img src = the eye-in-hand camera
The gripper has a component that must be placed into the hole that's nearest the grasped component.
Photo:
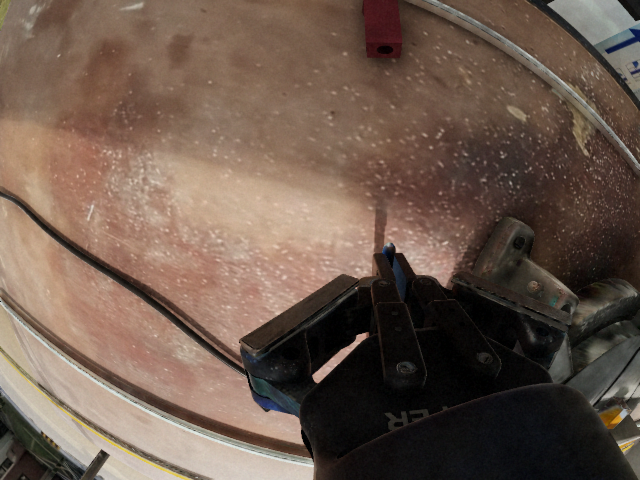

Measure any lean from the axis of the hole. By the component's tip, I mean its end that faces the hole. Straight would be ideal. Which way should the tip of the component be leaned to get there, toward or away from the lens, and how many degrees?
Away from the lens, 28°
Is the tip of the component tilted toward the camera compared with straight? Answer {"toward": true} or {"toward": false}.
{"toward": true}
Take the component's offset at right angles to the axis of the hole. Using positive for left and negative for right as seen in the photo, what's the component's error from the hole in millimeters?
-2.1 mm
